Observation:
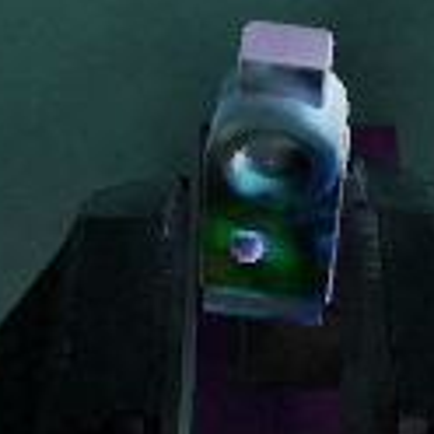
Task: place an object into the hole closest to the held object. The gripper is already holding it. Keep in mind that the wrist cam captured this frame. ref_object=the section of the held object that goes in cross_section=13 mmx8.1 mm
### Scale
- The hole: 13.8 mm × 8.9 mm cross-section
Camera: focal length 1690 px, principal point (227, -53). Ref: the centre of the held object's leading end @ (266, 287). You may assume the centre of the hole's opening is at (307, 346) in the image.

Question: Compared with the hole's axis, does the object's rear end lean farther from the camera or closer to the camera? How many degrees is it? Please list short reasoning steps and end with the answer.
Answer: If it were straight, the object would be seen about 39° from end-on
It's seen about 38° from end-on
Its rear end leans 39 - 38 = 1° closer to the camera, so its leading end points farther from the camera
So: 1° closer

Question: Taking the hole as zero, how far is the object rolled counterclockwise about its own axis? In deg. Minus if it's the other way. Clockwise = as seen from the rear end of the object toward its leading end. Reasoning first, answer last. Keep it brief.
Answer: Across its leading end, its midline runs from (205, 279) to (327, 296)
Matched to the hole, that would run from (204, 285) to (327, 289)
So it's rolled about 8° clockwise
So: -8

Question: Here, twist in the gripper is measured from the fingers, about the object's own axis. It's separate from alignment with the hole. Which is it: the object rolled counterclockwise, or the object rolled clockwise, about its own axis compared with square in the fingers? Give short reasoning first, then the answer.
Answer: Across its leading end, its midline runs from (205, 279) to (327, 296)
Square in the fingers, that would run from (204, 284) to (327, 290)
So it's rolled about 6° clockwise
So: clockwise

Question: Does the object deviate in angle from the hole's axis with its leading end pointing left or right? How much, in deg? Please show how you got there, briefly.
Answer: Leading end at (266, 287)
30 mm back along its center line: (283, 76)
If it were straight, that would be at (276, 72)
The difference has a component of 6.6 px right
At about 11.23 px/mm, that's 6.6 / 11.23 = 0.6 mm
Its rear end leans asin(0.6 / 30) = 1° that way, so its leading end points left
So: 1° left

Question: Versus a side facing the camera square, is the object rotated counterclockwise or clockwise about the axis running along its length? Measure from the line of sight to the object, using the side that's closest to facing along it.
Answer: clockwise
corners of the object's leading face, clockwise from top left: (211, 248), (331, 265), (323, 328), (198, 310)
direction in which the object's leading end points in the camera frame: [-0.04, 0.76, 0.65]
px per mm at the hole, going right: 9.6
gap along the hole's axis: 9.5 mm
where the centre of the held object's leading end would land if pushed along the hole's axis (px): (263, 346)
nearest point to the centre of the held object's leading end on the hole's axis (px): (312, 288)
